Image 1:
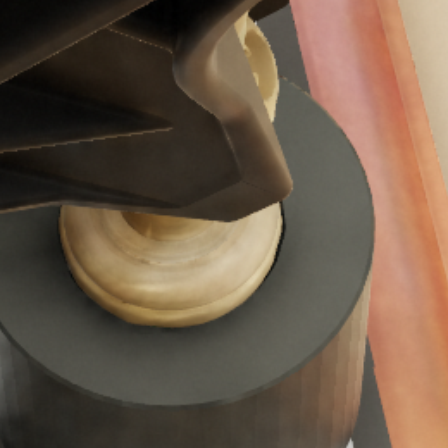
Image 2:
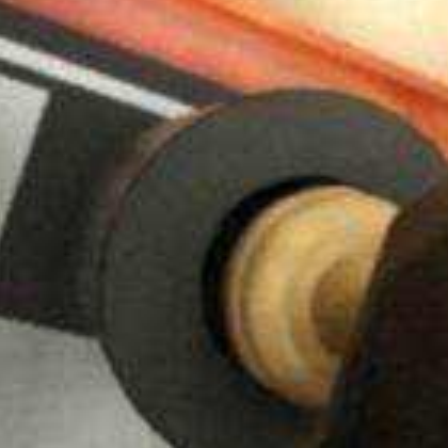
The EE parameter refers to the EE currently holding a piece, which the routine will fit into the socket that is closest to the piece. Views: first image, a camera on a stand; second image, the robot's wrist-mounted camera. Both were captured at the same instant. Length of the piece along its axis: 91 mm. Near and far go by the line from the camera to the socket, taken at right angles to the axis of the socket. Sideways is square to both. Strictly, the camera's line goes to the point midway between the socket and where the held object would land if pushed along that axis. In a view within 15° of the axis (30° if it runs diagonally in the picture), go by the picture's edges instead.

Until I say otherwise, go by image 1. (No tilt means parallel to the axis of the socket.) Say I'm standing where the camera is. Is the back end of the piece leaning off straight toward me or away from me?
Toward

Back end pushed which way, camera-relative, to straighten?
Away from the camera.

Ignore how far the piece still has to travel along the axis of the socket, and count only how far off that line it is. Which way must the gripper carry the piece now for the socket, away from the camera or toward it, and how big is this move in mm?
Away from the camera, 1.6 mm.

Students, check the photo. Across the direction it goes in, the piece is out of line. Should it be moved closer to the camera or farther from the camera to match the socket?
Farther

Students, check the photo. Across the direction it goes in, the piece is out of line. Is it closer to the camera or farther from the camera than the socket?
Closer
